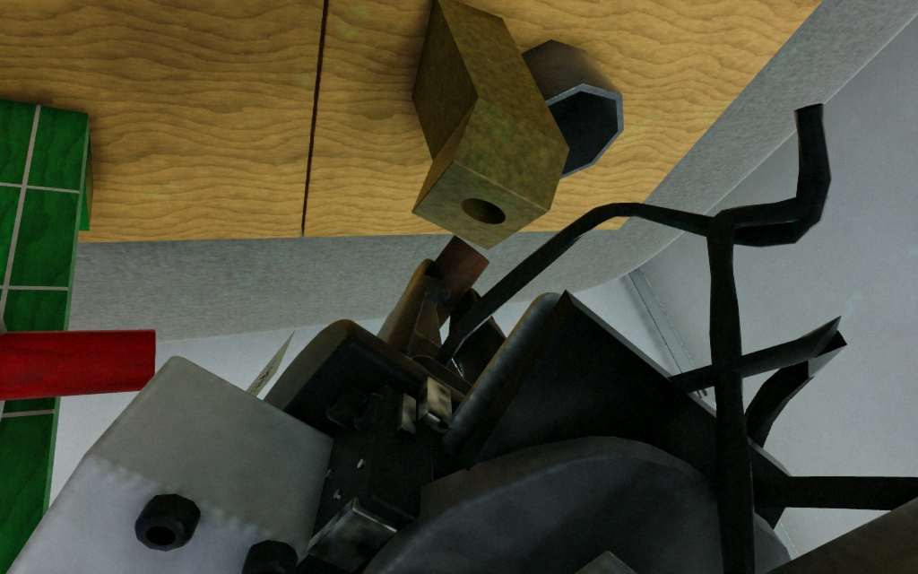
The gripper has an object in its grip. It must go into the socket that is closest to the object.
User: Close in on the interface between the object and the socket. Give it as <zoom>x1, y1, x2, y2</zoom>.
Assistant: <zoom>380, 130, 550, 300</zoom>
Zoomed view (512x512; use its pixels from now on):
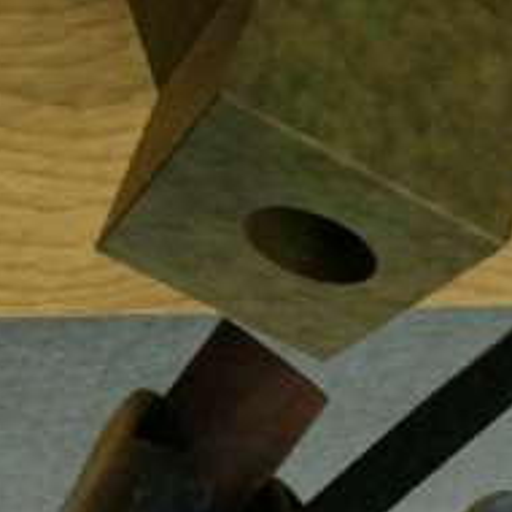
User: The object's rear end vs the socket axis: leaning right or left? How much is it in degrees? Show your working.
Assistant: Leading end at (277, 358)
10 mm back along its center line: (222, 431)
If it were straight, that would be at (247, 439)
The difference has a component of 26.5 px left
At about 9.19 px/mm, that's 26.5 / 9.19 = 2.9 mm
Its rear end leans asin(2.9 / 10) = 17° that way, so its leading end points right
Answer: left, 17°
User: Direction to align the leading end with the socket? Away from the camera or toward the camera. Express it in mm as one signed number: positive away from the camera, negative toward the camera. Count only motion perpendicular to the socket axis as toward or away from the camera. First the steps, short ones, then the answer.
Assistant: Leading end at (277, 358), socket at (309, 246)
Gap along the axis ≈ 16.6 mm
Pushed straight in, it lands at (324, 229)
Its miss has a component of 21.2 px toward the camera
Scale that way ≈ 3.99 px/mm
Offset = 21.2 / 3.99 = 5.3 mm
Answer: 5.3
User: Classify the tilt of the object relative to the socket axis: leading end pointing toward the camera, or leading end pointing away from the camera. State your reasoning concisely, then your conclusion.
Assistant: If it were straight, the object would be seen about 68° from end-on
It's seen about 88° from end-on
Its rear end leans 88 - 68 = 20° away from the camera, so its leading end points toward the camera
Answer: toward
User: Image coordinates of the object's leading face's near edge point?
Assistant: (273, 351)
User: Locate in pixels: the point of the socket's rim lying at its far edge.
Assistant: (299, 275)
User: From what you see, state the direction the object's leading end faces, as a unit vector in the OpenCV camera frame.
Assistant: [0.60, -0.80, -0.04]
